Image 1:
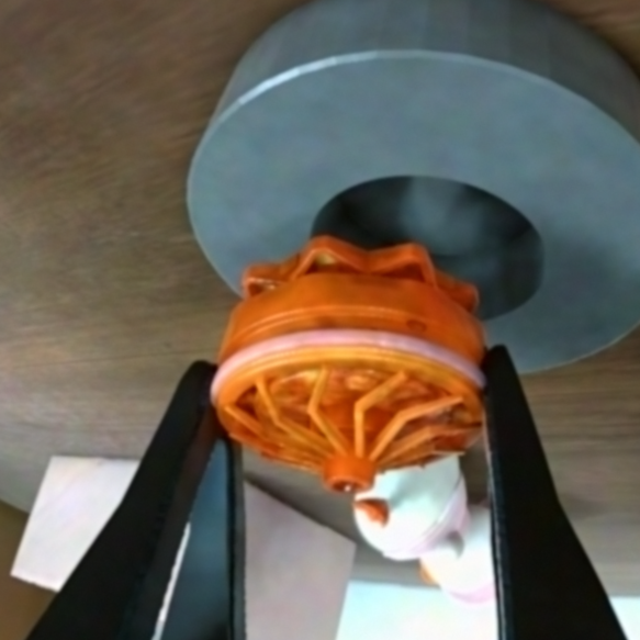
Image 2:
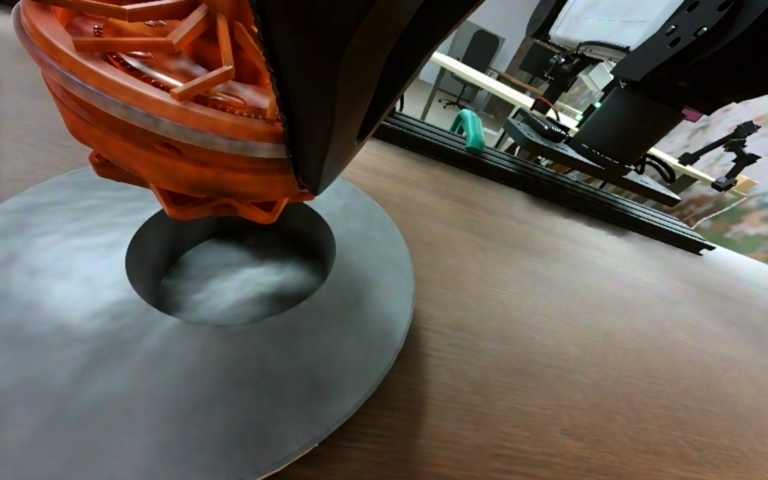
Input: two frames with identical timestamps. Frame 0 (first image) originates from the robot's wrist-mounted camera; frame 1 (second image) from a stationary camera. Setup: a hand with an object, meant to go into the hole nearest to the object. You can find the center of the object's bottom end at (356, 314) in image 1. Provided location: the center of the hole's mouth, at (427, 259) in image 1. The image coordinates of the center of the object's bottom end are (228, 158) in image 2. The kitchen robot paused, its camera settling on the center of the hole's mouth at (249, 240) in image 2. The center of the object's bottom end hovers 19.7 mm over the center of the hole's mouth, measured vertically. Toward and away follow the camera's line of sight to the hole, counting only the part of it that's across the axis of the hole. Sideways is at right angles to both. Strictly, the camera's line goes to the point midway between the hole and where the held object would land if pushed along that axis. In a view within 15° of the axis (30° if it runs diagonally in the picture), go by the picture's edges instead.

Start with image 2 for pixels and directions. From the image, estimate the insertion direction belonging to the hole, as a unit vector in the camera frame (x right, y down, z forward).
[-0.31, 0.68, 0.67]
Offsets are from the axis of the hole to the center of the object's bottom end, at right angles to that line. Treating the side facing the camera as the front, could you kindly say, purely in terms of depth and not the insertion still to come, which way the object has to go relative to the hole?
Toward the front
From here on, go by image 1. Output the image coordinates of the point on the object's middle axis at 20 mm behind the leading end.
(352, 403)
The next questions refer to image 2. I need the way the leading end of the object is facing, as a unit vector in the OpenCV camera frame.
[-0.45, 0.61, 0.66]
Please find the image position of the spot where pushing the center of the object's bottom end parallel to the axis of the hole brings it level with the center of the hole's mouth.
(236, 212)
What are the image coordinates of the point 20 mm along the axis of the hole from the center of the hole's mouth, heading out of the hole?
(243, 186)
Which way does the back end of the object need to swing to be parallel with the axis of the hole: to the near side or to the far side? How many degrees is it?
6° to the far side
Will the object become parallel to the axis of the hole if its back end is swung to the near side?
No
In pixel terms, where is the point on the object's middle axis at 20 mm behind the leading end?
(229, 81)
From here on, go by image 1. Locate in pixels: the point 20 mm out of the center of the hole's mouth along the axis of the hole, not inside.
(415, 337)
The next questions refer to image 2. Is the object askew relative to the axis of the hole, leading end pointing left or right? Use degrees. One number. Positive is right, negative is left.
-6
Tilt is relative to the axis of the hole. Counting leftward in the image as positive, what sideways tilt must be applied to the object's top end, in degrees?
6°
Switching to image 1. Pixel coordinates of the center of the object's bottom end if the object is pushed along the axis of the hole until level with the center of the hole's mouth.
(372, 238)
